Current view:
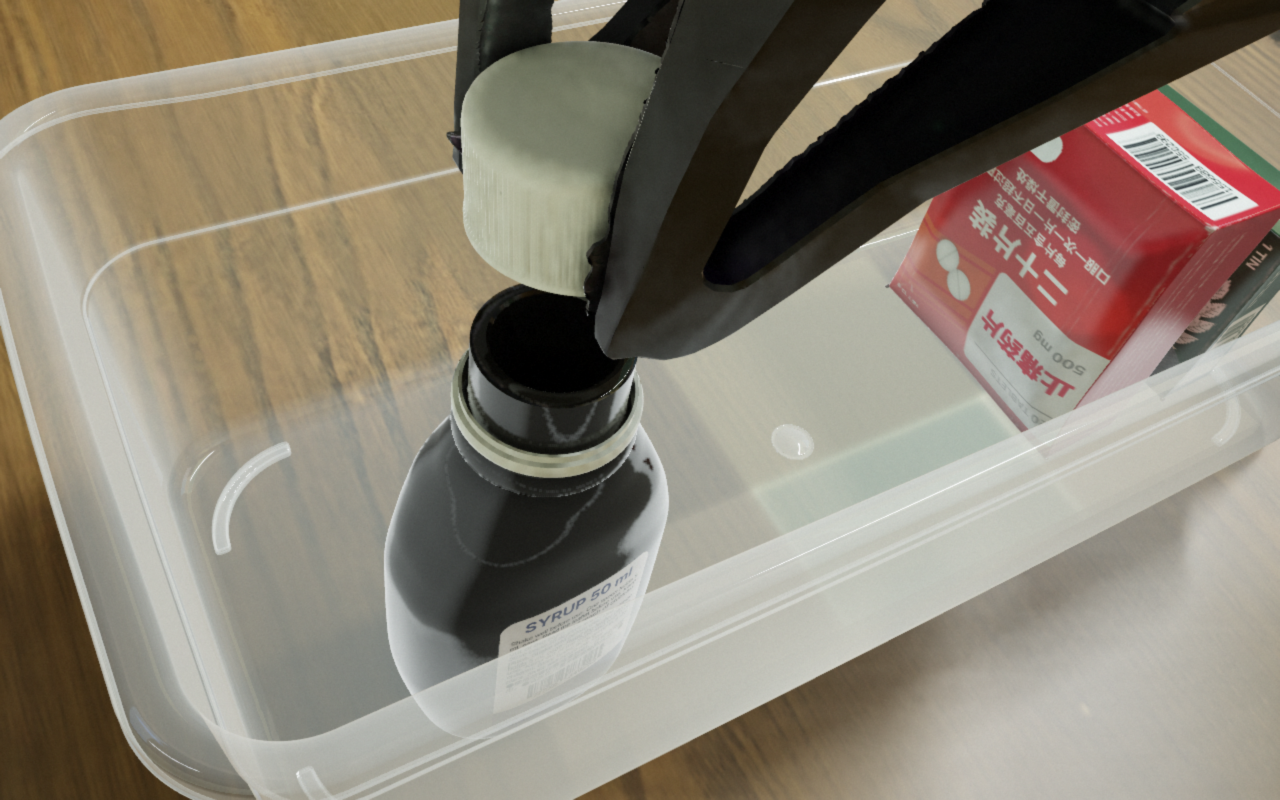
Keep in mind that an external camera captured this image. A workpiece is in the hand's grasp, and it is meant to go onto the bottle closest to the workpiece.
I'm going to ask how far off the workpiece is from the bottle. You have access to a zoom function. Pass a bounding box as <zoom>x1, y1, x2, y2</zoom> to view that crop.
<zoom>250, 20, 860, 630</zoom>
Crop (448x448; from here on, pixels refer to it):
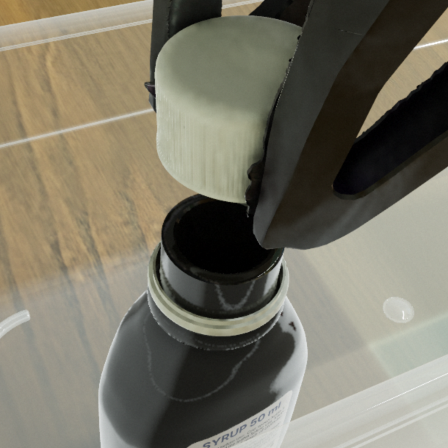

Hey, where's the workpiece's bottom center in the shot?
[246, 144]

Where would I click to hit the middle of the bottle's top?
[224, 234]

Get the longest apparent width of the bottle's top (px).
125 px

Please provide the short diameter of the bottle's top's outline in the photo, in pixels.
94 px

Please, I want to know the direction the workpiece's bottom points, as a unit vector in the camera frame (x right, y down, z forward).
[-0.07, 0.67, 0.74]

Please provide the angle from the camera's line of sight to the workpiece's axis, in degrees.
52°

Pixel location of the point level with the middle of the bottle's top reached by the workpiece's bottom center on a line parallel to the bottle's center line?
[231, 246]

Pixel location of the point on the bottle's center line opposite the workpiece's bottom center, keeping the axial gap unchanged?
[238, 131]

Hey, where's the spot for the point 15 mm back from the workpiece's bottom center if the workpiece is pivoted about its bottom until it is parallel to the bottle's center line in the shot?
[257, 71]

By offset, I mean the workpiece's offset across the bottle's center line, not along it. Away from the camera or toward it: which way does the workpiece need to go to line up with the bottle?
away

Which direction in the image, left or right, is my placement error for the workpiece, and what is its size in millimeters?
Right, 2 mm

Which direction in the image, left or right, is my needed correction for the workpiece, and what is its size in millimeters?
Left, 2 mm

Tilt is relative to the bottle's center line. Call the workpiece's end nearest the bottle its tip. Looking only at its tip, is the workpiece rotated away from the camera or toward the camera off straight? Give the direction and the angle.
Toward the camera, 4°

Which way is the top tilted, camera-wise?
Away from the camera.

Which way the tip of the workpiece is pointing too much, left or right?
It points too much to the right.

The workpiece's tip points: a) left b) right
b
